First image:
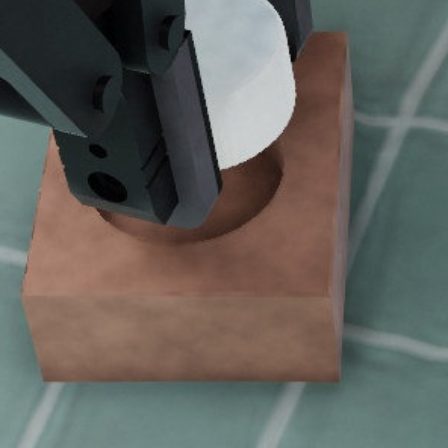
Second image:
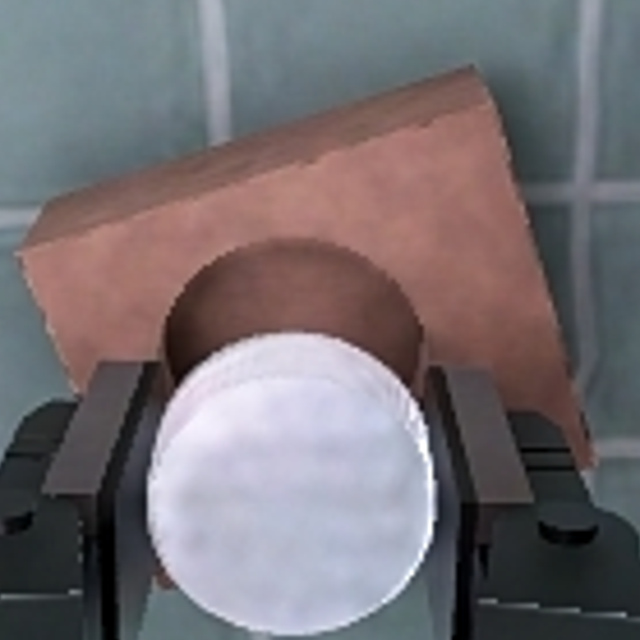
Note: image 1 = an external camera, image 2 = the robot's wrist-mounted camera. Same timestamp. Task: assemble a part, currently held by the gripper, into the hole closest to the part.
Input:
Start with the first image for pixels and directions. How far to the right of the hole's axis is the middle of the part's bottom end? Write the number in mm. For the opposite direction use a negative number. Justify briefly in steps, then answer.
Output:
Leading end at [199, 104], hole at [184, 167]
Gap along the axis ≈ 16.4 mm
Pushed straight in, it lands at [210, 173]
Its miss has a component of 24.4 px to the right
Scale that way ≈ 6.13 px/mm
Offset = 24.4 / 6.13 = 4.0 mm
So: +4.0

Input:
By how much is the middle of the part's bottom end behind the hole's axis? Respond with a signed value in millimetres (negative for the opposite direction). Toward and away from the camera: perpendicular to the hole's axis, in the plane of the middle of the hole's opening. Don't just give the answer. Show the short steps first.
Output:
The first image: leading end at [199, 104], hole at [184, 167]
The second image: leading end at [292, 458], hole at [292, 365]
Let g be the gap along the axis, d the offset away from the first image's camera, and s the offset to the right in the first image
s ≈ 4.0 mm
In the first image it looks 9.5 mm out along the axis: 0.68 g + 0.73 d - 0.01 s = 9.5
In the second image it looks 10.5 mm out along the axis: 0.38 g - 0.49 d + 0.79 s = 10.5
Solving: g = 16.4 mm, d = -2.2 mm
So: -2.2

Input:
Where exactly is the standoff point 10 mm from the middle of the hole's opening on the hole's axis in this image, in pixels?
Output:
[177, 126]

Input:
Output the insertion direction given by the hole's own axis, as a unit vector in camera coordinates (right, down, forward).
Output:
[0.13, 0.66, 0.74]

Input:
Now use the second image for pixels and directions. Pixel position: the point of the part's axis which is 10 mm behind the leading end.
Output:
[291, 497]

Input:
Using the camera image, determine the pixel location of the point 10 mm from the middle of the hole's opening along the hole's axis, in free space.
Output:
[291, 399]

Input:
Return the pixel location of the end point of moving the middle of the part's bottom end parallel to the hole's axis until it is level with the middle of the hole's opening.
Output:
[293, 399]
